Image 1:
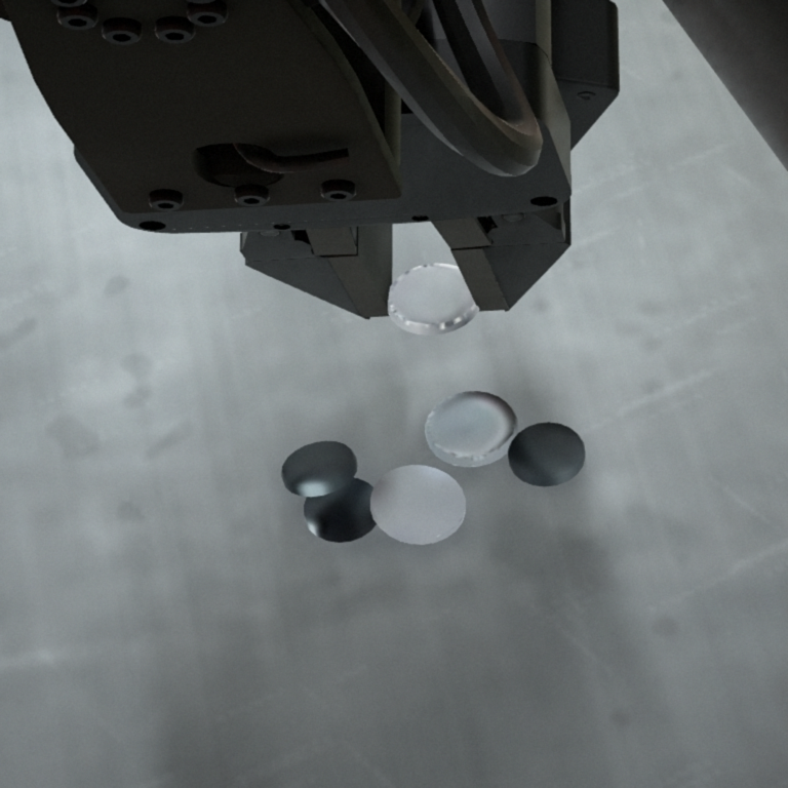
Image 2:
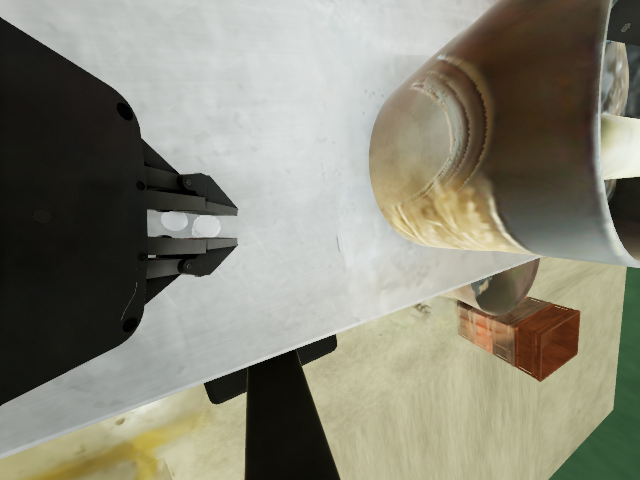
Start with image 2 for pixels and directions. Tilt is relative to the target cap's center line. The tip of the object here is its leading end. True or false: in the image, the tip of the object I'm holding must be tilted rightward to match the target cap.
True
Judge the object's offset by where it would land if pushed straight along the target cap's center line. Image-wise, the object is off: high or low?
High
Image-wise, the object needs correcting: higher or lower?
Lower
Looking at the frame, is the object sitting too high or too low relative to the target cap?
Too high
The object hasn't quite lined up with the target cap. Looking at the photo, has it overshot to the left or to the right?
It has overshot to the right.
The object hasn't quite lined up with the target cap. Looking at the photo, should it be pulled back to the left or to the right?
It should be pulled back to the left.
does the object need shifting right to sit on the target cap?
no
